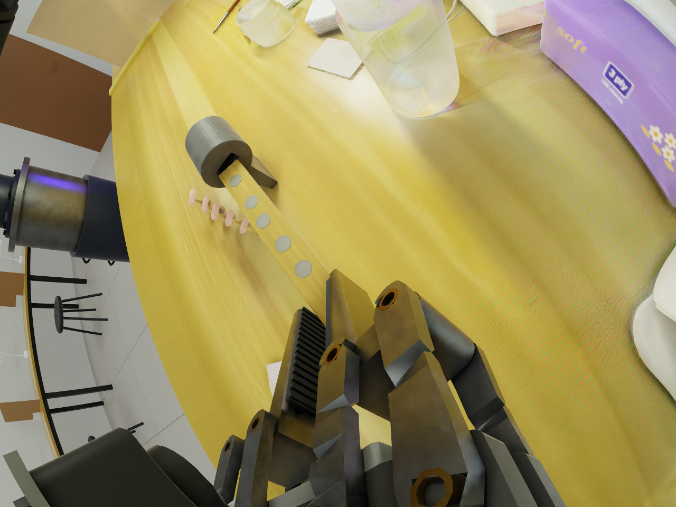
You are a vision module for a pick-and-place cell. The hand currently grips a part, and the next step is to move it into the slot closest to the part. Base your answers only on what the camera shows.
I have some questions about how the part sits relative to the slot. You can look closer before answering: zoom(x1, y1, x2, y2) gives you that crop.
zoom(190, 140, 300, 250)
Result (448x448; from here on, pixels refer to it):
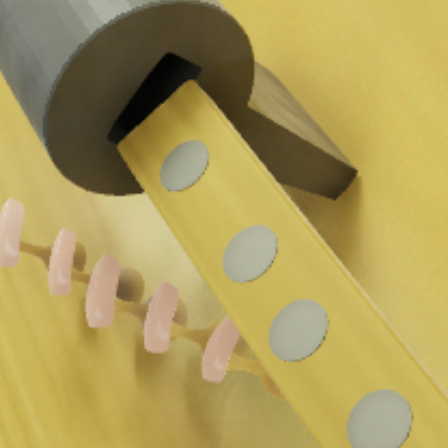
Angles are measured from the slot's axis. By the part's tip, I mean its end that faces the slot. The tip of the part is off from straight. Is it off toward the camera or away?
away
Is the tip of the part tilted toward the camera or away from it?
away
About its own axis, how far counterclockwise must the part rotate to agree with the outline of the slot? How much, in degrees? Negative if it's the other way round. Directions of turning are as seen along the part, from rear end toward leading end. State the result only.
16
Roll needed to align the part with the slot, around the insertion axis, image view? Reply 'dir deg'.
ccw 16
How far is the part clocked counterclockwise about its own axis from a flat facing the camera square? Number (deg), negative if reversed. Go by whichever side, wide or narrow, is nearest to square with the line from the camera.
8
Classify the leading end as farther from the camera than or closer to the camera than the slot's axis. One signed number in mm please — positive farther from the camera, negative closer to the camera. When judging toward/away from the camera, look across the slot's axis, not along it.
3
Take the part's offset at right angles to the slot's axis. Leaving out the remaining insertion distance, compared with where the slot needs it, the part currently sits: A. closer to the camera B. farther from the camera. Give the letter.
B
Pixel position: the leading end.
(163, 122)
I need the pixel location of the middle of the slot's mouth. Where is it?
(153, 103)
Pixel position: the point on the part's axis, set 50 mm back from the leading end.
(288, 294)
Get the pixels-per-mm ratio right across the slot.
5.7
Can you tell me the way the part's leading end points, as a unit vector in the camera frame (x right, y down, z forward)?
[-0.60, -0.69, 0.41]
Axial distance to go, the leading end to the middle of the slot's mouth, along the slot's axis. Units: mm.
2 mm
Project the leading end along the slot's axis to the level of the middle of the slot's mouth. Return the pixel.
(158, 115)
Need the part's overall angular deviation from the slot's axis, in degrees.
2 degrees
